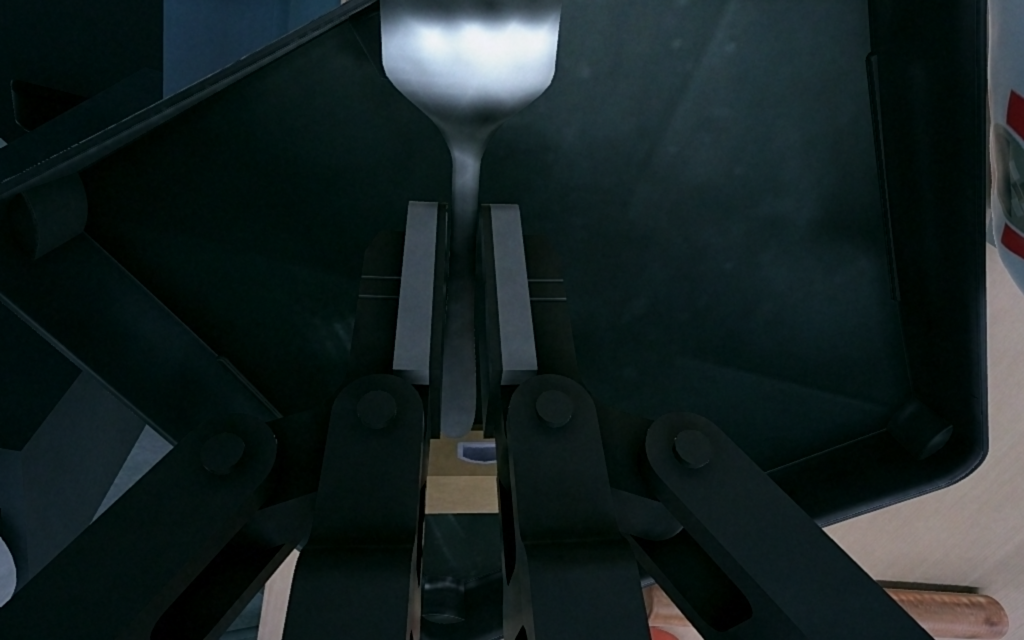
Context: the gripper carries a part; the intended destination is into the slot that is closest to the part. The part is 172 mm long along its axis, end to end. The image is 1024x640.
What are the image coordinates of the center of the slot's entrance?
(484, 452)

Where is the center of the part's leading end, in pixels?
(455, 435)

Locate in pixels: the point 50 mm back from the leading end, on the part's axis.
(459, 350)

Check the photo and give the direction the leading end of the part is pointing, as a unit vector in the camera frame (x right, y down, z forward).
[-0.10, 0.57, 0.82]

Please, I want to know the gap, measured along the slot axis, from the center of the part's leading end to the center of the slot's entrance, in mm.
22.5 mm

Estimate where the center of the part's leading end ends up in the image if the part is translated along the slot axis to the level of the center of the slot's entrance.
(452, 462)

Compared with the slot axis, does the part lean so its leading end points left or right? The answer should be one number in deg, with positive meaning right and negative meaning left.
1

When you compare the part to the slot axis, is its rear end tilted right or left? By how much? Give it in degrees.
left, 1 degree

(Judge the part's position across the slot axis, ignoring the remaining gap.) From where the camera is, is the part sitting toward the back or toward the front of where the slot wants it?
front

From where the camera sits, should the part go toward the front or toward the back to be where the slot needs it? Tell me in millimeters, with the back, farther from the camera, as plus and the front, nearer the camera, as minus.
+4.9 mm

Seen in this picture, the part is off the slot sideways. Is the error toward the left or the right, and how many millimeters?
Toward the left, 10.3 mm

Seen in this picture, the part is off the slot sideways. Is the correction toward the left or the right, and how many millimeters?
Toward the right, 10.3 mm

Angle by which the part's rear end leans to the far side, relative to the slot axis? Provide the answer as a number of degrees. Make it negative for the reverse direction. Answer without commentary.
0
